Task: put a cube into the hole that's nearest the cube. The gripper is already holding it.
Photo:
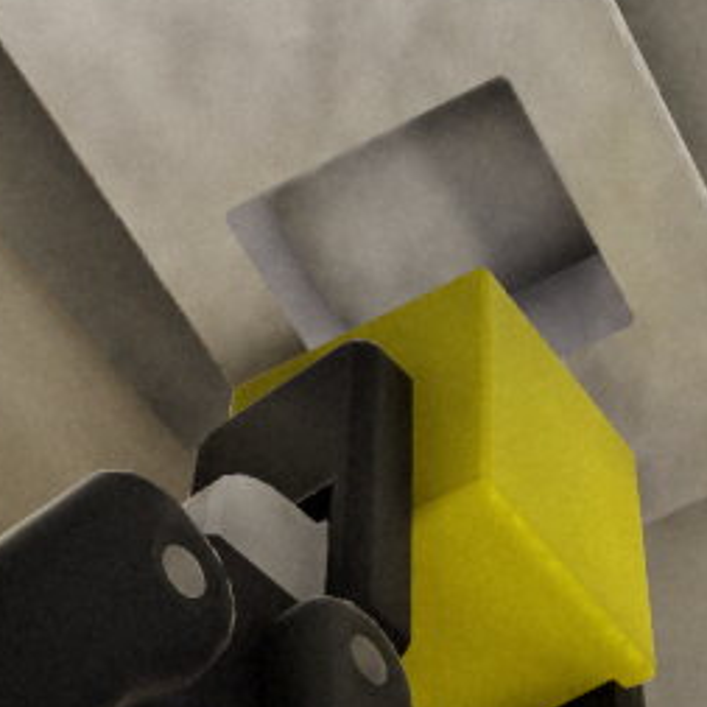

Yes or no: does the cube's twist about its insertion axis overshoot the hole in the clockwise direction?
No
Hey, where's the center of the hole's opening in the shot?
[434, 269]
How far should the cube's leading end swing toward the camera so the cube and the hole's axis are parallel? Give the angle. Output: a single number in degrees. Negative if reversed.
-10.8
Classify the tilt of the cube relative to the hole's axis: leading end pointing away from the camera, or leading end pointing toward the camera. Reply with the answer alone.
Toward
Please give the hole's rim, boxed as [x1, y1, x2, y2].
[220, 72, 637, 447]
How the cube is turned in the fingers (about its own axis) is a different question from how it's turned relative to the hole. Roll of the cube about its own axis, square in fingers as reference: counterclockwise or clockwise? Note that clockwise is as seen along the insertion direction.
Clockwise
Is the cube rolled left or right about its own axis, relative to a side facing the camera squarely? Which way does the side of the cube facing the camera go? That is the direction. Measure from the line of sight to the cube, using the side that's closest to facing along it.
Left
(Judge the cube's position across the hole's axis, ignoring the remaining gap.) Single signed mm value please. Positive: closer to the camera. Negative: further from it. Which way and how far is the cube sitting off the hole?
-13.4
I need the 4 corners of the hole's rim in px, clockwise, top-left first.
[220, 213], [504, 72], [637, 322], [371, 447]
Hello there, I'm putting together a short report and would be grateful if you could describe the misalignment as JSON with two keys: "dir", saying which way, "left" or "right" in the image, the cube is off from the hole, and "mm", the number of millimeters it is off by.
{"dir": "left", "mm": 1.5}
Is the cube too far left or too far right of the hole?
left
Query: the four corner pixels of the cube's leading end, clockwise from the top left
[228, 385], [484, 259], [637, 452], [395, 559]
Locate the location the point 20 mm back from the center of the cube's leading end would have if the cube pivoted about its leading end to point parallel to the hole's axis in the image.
[448, 533]
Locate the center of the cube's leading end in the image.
[436, 419]
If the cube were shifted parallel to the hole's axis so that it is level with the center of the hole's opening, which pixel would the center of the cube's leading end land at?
[432, 383]
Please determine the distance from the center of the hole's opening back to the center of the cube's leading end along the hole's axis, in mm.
7.4
